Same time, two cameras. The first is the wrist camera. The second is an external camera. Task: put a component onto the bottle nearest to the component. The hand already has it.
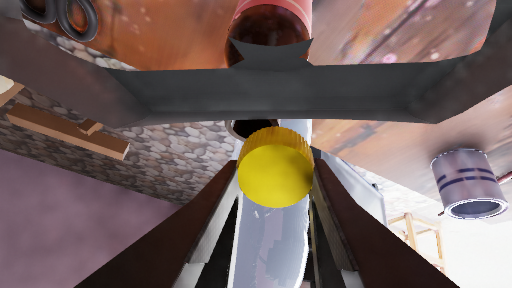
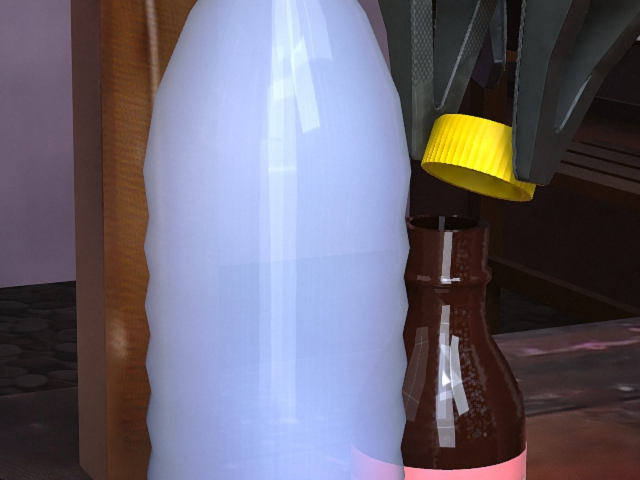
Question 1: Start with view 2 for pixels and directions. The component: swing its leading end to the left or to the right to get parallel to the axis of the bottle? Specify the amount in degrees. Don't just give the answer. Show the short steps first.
Leading end at [476, 181]
10 mm back along its center line: [487, 147]
If it were straight, that would be at [477, 145]
The difference has a component of 9.9 px to the right
At about 3.73 px/mm, that's 9.9 / 3.73 = 2.7 mm
Its back end leans asin(2.7 / 10) = 16° that way, so its leading end points to the left
Answer: Right, 16 degrees
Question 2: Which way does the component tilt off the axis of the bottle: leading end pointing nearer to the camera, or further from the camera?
Nearer
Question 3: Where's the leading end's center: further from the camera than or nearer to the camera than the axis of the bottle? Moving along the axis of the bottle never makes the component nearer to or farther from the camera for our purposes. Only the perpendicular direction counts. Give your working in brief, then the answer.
View 2: leading end at [476, 181], bottle at [444, 223]
View 1: leading end at [275, 159], bottle at [251, 127]
Let g be the gap along the axis, d the offset away from view 2's camera, and s the offset to the right in view 2
s ≈ 8.5 mm
In view 2 it looks 11.3 mm out along the axis: 0.98 g + 0.2 d = 11.3
In view 1 it looks 12.7 mm across the axis (right is positive): -0.65 d + 0.76 s = 12.7
Solving: g = 13.5 mm, d = -9.6 mm
Answer: Nearer
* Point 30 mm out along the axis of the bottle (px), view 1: [240, 186]
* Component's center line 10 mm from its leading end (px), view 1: [275, 172]
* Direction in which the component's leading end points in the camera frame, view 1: [0.09, -0.46, 0.89]
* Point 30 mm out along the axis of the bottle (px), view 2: [446, 115]
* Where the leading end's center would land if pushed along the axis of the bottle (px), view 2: [474, 230]
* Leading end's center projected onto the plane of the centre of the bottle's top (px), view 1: [278, 135]
